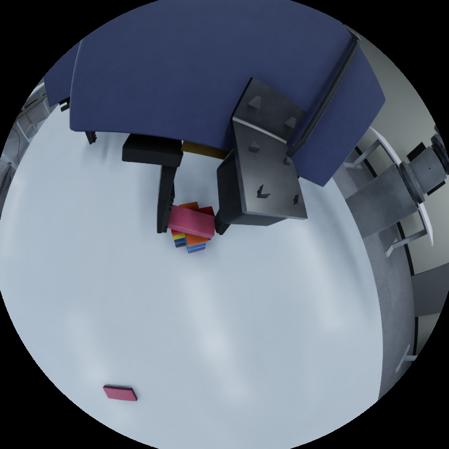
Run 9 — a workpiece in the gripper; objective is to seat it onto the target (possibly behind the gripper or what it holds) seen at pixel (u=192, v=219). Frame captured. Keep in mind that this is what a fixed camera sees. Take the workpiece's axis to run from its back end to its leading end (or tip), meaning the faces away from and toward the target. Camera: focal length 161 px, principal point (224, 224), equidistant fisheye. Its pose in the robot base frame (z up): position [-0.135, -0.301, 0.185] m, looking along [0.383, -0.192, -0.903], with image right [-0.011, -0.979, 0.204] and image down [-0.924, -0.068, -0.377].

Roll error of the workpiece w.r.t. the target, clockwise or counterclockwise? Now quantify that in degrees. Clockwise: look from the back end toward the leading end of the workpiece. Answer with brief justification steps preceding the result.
Across its leading end, its midline runs from (164, 216) to (212, 229)
Matched to the target, that would run from (164, 225) to (211, 220)
So it's rolled about 22° clockwise
Answer: clockwise, 22°
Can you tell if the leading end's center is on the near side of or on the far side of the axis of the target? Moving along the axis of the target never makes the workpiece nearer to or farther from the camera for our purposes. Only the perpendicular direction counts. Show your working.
Leading end at (189, 223), target at (192, 219)
Gap along the axis ≈ 7.6 mm
Pushed straight on, it lands at (189, 226)
Its miss has a component of 7.5 px to the near side
Scale that way ≈ 1.02 px/mm
Offset = 7.5 / 1.02 = 7.4 mm
Answer: near side
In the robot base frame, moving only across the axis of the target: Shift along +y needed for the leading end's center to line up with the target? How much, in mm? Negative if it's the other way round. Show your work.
Move right ≈ 2.9 mm, along [0.04, -1.00, 0.00]
Move to the far side ≈ 7.4 mm, along [1.00, 0.04, 0.00]
y: 2.9 × -1.0 + 7.4 × 0.04 = -2.6 mm
Answer: -2.6
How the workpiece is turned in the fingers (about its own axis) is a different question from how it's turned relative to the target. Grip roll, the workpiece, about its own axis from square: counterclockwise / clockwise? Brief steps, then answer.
Across its leading end, its midline runs from (164, 216) to (212, 229)
Square in the fingers, that would run from (164, 222) to (212, 224)
So it's rolled about 13° clockwise
Answer: clockwise
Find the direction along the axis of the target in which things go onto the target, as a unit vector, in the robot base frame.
[0.00, 0.00, -1.00]
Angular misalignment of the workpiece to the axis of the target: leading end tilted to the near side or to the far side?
near side
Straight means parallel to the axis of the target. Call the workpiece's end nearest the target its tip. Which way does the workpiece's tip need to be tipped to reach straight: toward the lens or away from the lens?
Away from the lens, by 5°.
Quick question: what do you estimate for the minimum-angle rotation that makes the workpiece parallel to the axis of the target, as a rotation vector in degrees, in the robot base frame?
[-14, -5, 0]
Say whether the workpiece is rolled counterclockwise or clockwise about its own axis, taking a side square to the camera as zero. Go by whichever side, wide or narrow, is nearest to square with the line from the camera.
counterclockwise
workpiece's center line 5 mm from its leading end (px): (190, 220)
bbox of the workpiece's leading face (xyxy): [162, 207, 213, 239]
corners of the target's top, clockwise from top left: (167, 214), (212, 205), (218, 224), (171, 234)
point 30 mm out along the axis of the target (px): (193, 202)
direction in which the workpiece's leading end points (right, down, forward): [-0.43, 0.43, 0.79]
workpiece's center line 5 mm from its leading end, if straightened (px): (189, 220)
